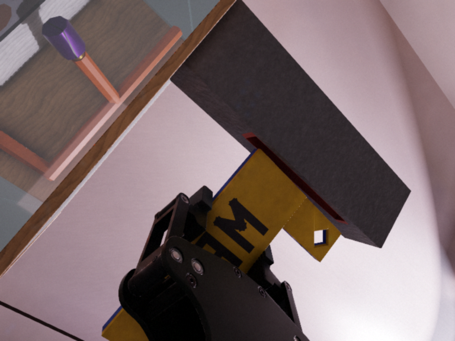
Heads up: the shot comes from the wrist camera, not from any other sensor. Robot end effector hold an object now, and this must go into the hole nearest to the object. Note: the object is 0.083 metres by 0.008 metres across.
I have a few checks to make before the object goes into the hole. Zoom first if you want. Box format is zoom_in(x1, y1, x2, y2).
zoom_in(185, 50, 455, 320)
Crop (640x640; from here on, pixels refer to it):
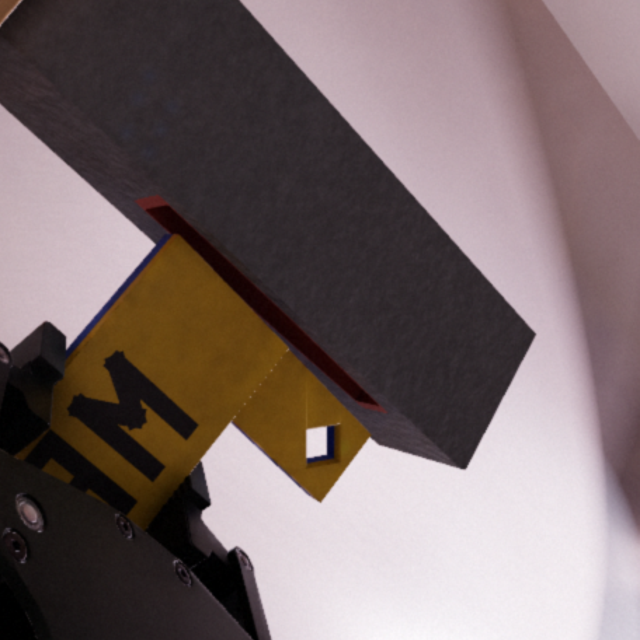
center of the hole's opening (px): (269, 312)
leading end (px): (275, 339)
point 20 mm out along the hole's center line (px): (230, 373)
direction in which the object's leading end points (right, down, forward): [0.64, -0.75, 0.15]
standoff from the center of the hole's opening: 0.56 cm
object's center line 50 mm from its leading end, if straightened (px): (173, 502)
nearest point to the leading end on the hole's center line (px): (259, 329)
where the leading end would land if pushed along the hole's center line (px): (285, 322)
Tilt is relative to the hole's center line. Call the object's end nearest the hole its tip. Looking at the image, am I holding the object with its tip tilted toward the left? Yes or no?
No
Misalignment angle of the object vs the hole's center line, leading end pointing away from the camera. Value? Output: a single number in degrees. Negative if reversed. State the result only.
-3
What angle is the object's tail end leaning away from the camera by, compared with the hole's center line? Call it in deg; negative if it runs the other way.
3
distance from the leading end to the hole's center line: 0.49 cm
